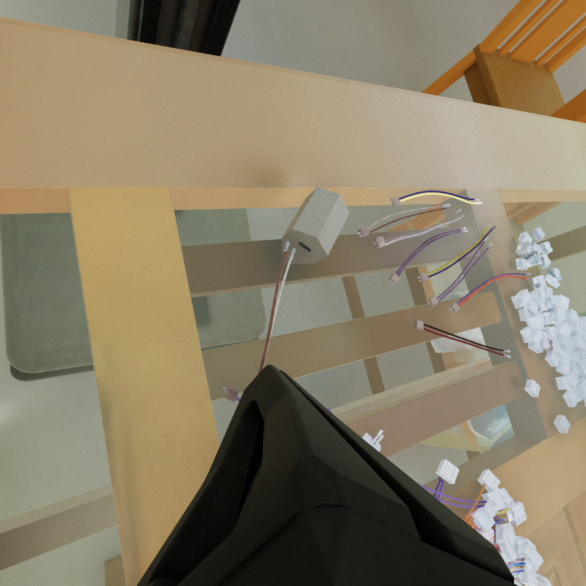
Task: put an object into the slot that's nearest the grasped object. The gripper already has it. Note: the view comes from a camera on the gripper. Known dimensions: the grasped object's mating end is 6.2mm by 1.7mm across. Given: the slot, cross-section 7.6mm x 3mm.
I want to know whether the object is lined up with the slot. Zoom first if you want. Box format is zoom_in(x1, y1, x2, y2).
zoom_in(230, 200, 330, 300)
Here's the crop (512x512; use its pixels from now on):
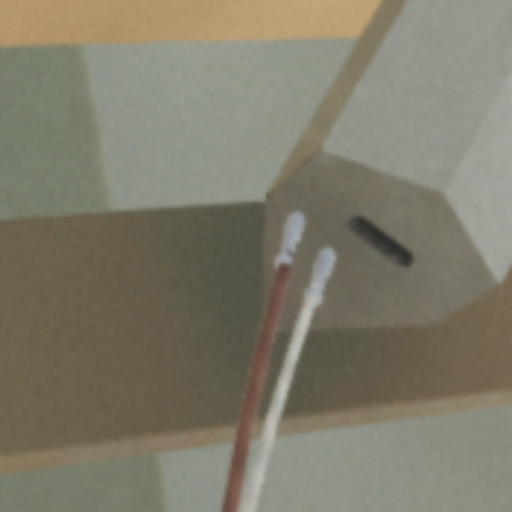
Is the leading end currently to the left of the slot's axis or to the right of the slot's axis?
left
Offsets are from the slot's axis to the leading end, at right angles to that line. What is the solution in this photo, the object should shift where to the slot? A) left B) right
B
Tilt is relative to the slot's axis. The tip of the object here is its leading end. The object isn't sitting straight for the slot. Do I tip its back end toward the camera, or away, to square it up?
Away
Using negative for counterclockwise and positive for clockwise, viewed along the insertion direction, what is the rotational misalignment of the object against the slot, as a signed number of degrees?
+17°
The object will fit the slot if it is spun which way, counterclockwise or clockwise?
counterclockwise
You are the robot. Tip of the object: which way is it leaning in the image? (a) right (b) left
b
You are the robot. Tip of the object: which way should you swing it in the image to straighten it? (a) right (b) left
a
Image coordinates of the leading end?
(313, 232)
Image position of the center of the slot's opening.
(380, 241)
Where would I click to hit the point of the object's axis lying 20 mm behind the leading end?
(273, 381)
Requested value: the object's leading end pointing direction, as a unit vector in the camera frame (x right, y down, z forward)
[0.17, -0.73, 0.66]
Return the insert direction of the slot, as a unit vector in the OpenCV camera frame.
[0.42, -0.79, 0.44]
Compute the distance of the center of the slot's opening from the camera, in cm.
18.5 cm
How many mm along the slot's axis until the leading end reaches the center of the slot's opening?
3.7 mm
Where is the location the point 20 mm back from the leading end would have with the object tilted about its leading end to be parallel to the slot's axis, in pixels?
(218, 397)
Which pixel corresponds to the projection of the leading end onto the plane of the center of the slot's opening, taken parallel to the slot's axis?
(329, 203)
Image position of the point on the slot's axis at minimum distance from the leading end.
(364, 270)
